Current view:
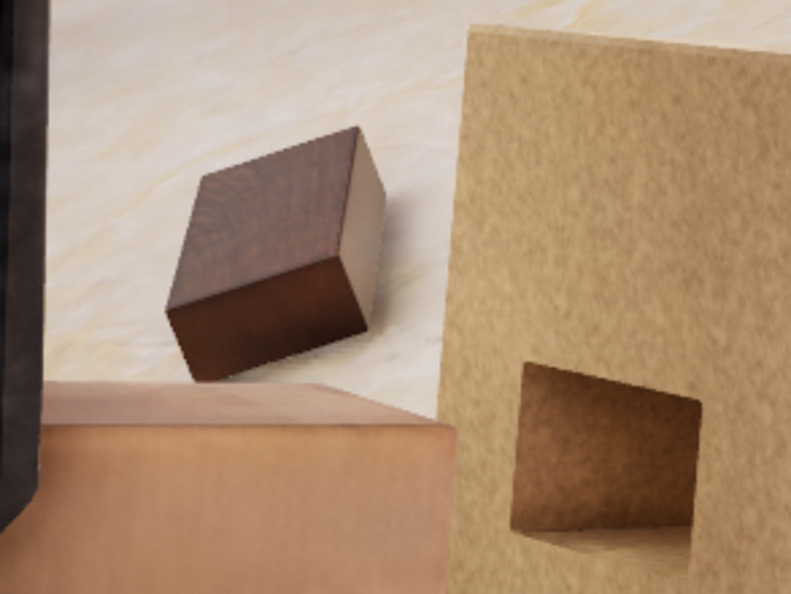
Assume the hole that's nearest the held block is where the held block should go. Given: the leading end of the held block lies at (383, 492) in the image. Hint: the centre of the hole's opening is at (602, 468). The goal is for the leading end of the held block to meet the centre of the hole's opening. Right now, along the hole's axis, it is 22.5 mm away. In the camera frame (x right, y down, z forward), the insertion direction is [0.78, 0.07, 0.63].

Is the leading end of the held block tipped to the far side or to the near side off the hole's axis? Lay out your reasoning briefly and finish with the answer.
If it were straight, the held block would be seen about 57° from end-on
It's seen about 63° from end-on
Its back end leans 63 - 57 = 6° to the far side, so its leading end points to the near side
Answer: near side
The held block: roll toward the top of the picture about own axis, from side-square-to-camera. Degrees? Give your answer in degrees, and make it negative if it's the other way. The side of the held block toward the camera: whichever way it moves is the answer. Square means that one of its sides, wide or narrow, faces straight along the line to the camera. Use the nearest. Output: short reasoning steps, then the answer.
Across its leading end, its midline runs from (376, 580) to (390, 403)
Square to the camera, that would run from (383, 582) to (384, 402)
So it's rolled about 9° toward the bottom of the picture
Answer: -9
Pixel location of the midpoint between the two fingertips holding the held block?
(1, 430)
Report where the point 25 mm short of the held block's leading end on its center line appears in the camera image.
(98, 494)
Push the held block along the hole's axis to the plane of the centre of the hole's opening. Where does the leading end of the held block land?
(601, 486)
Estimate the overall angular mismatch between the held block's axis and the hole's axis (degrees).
7°
